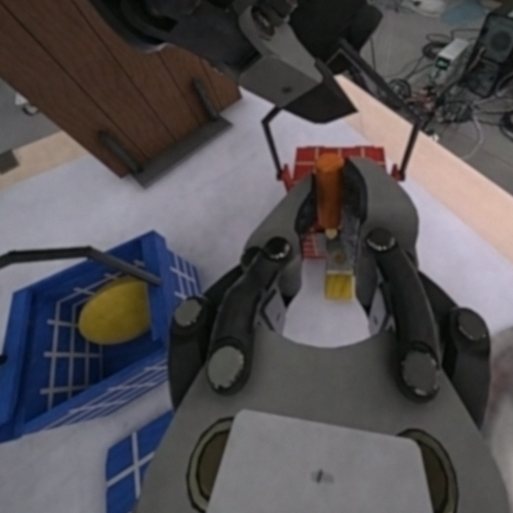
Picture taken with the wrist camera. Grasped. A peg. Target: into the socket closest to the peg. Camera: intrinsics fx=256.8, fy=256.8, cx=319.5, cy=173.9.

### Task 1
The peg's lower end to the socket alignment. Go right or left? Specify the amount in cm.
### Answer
0.46 cm right
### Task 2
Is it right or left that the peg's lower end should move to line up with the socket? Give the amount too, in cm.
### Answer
0.46 cm right
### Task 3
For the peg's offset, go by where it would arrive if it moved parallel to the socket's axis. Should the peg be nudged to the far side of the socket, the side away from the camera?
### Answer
No
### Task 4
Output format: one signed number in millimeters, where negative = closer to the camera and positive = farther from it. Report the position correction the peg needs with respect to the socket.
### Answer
-6.3
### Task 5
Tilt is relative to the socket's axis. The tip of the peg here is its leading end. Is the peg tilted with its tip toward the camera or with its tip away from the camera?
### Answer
It's tilted 11° with its tip toward the camera.
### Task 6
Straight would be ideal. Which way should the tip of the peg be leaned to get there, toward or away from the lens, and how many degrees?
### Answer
Away from the lens, 11°
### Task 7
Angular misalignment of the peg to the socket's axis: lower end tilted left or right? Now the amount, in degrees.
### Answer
1 degree left
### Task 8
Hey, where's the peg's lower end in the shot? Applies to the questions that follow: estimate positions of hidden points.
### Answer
[331, 236]
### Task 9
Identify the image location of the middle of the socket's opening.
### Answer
[339, 256]
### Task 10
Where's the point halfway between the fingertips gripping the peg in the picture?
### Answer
[330, 175]
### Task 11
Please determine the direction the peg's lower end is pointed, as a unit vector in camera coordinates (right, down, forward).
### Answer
[0.05, 0.74, 0.67]
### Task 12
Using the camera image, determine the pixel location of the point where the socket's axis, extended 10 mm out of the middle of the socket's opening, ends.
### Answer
[339, 251]
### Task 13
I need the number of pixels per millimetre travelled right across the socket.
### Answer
1.5
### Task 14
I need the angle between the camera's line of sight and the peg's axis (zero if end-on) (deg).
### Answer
34
